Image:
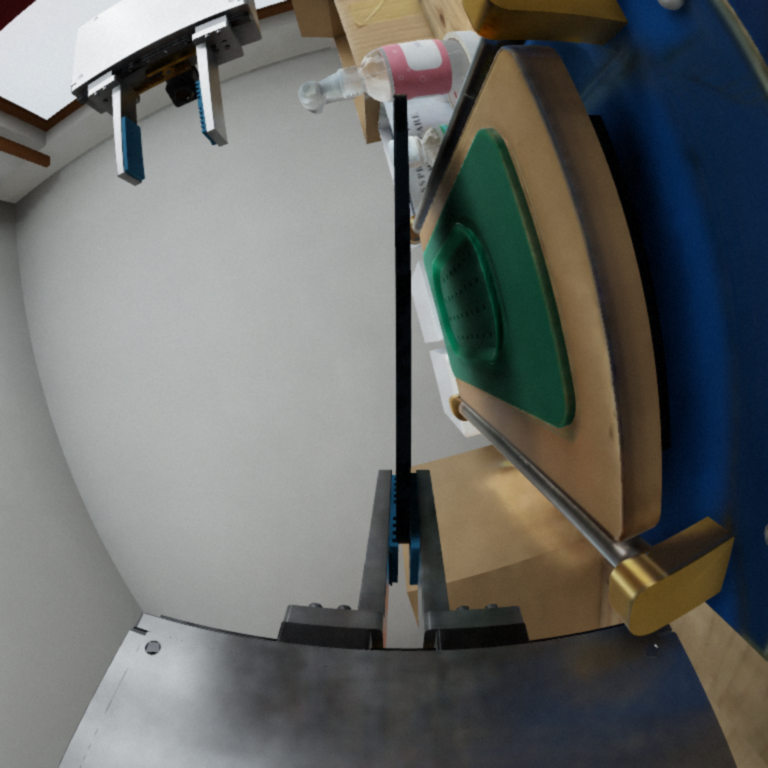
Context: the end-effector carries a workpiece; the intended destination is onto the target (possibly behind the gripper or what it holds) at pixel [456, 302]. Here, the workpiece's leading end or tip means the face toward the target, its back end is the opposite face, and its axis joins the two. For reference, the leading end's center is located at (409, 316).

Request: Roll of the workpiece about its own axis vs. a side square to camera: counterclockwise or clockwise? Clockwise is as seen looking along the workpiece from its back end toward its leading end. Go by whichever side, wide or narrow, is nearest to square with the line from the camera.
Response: counterclockwise

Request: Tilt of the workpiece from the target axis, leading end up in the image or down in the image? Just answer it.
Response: down

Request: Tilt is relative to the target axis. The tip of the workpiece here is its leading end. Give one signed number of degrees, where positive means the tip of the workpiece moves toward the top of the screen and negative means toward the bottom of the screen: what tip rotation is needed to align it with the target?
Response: 14

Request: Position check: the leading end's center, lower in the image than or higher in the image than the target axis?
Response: lower

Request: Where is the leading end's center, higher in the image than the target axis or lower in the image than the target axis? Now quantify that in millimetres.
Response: lower, 0.8 mm

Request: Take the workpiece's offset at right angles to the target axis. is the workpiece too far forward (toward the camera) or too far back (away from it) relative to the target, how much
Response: too far forward, 15.4 mm

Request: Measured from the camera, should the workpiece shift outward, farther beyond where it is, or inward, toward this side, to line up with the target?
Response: Outward

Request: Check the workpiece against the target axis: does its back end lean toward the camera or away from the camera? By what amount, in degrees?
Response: away, 3°

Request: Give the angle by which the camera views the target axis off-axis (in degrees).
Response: 78°

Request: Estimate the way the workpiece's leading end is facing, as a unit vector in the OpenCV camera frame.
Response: [1.00, 0.00, -0.05]

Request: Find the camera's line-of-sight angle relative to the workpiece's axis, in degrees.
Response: 89°

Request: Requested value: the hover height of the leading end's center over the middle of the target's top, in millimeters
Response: 23.6 mm

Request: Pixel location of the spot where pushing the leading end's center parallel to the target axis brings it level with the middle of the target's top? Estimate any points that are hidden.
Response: (464, 302)

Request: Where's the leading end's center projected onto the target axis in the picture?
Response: (405, 315)
